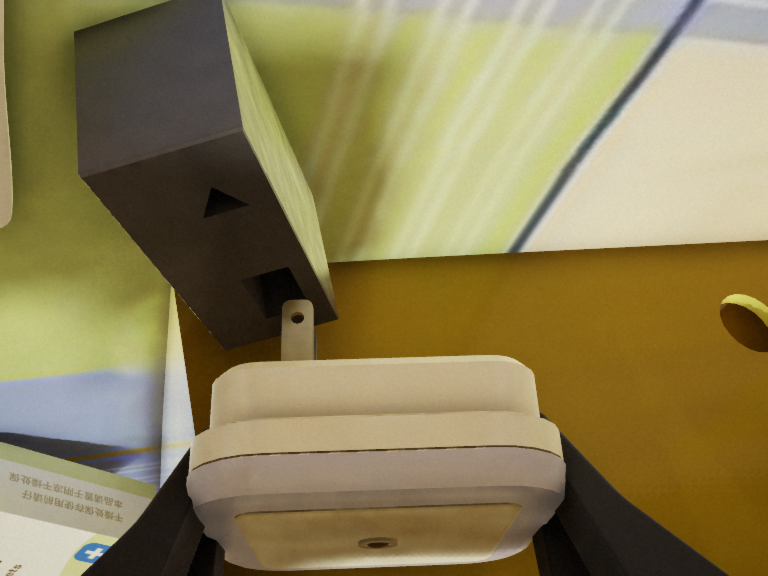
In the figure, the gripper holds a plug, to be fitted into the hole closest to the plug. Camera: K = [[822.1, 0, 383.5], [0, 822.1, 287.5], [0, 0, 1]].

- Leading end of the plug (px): (300, 314)
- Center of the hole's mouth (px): (276, 293)
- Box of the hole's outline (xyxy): [240, 266, 310, 318]
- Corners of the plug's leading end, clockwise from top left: (282, 300), (312, 299), (316, 328), (288, 329)
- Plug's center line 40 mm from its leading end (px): (298, 500)
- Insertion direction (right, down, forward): [-0.21, -0.84, 0.50]
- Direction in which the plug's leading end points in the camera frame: [-0.04, -0.88, 0.48]
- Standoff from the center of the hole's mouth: 4 mm
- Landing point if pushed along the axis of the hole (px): (296, 298)

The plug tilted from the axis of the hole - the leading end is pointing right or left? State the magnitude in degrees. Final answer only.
Right, 10 deg

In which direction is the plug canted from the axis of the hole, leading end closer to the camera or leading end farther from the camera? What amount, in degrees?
Closer, 2 deg

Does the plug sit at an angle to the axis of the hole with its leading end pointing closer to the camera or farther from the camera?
Closer

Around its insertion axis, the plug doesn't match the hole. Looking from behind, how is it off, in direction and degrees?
Clockwise by 11°

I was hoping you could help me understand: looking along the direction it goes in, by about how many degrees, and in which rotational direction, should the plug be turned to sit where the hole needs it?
11° counterclockwise

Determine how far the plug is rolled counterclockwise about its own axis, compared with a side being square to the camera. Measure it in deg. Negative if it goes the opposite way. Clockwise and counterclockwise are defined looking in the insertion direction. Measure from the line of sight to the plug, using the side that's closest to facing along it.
4

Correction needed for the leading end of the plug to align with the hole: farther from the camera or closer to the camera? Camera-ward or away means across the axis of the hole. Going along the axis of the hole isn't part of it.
Closer

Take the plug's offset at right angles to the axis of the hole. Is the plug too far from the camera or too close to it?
Too far from the camera, by 3 mm.
